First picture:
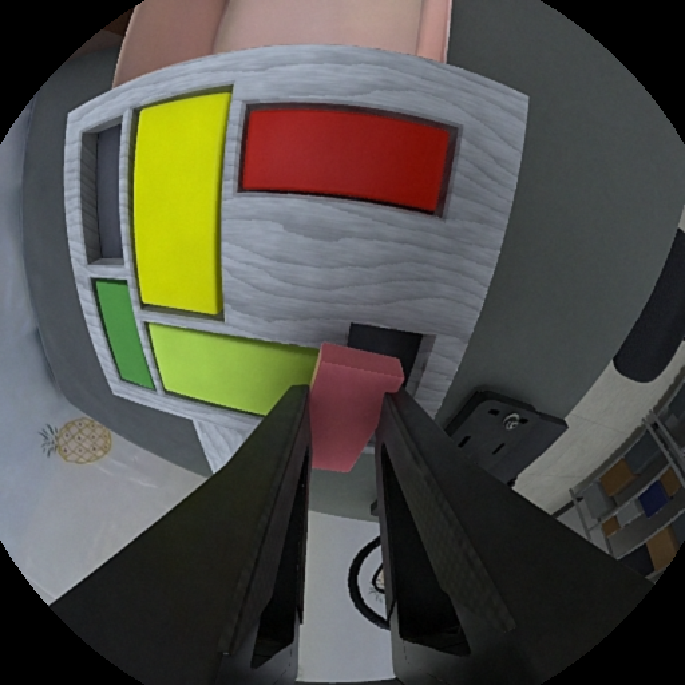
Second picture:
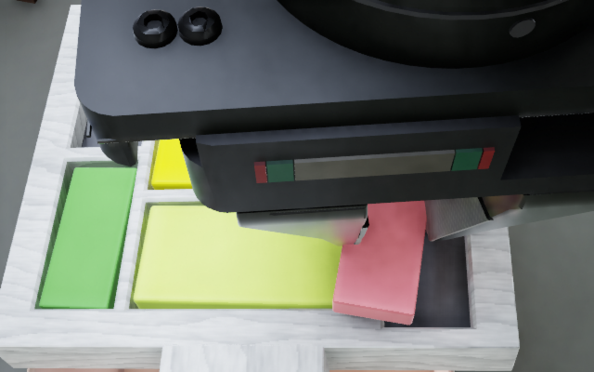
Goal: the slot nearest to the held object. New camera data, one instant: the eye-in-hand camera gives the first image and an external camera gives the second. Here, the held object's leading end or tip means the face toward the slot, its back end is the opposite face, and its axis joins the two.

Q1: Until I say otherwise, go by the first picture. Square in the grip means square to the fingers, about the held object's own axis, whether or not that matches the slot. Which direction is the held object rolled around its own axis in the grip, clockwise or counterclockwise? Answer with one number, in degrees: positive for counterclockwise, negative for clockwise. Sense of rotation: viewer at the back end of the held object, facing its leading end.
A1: -14
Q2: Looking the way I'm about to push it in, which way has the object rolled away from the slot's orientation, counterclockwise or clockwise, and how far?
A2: Clockwise, 8°.
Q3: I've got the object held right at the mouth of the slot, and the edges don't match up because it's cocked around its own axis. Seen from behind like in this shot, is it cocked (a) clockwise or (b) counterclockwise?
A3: a
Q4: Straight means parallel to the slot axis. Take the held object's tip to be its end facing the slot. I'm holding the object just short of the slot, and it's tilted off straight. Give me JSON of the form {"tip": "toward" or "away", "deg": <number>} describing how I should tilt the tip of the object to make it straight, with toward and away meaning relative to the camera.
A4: {"tip": "away", "deg": 3}
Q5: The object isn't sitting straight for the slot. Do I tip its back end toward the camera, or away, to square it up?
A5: Toward
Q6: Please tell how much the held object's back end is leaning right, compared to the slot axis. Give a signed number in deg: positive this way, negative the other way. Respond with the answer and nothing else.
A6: 5
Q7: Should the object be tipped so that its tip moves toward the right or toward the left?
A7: Its tip should move toward the right.
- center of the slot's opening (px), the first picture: (374, 397)
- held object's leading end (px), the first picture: (338, 409)
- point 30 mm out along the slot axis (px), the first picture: (377, 490)
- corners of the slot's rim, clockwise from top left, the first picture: (348, 322), (435, 335), (391, 447), (329, 440)
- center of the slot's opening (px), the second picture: (424, 241)
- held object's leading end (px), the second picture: (383, 238)
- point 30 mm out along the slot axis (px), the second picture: (427, 180)
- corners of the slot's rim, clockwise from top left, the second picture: (380, 166), (463, 164), (475, 327), (382, 327)
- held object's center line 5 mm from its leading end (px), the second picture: (385, 229)
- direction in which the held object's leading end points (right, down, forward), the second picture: [0.03, 0.48, 0.87]
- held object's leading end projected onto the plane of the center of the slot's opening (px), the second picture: (384, 247)
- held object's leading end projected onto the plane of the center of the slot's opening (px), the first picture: (339, 397)
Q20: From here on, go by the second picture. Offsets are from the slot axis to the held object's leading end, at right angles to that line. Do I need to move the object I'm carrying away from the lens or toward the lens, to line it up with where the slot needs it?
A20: I need to move it away from the lens.
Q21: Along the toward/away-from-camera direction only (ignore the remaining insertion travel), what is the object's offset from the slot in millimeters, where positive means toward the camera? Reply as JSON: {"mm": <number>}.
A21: {"mm": 1.7}
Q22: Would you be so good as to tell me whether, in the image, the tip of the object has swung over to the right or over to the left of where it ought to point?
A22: It has swung 5° over to the left.
